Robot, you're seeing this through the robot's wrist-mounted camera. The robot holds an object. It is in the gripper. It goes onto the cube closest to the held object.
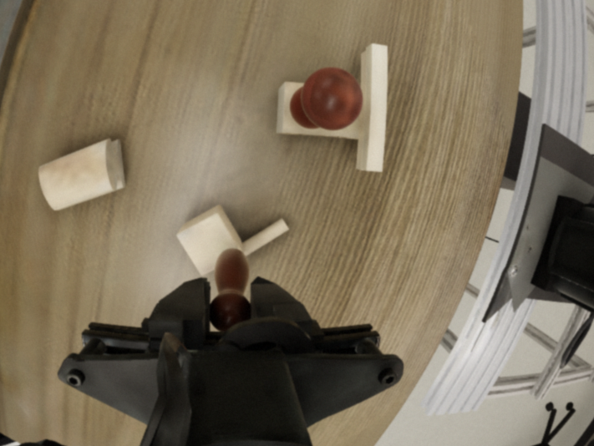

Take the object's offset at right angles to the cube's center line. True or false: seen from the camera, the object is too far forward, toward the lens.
False

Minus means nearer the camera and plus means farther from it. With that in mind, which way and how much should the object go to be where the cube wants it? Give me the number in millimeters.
-6.9 mm

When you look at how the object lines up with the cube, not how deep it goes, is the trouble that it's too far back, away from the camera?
Yes

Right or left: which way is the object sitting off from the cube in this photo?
right

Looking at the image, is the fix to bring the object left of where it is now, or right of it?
The fix is to bring it left.
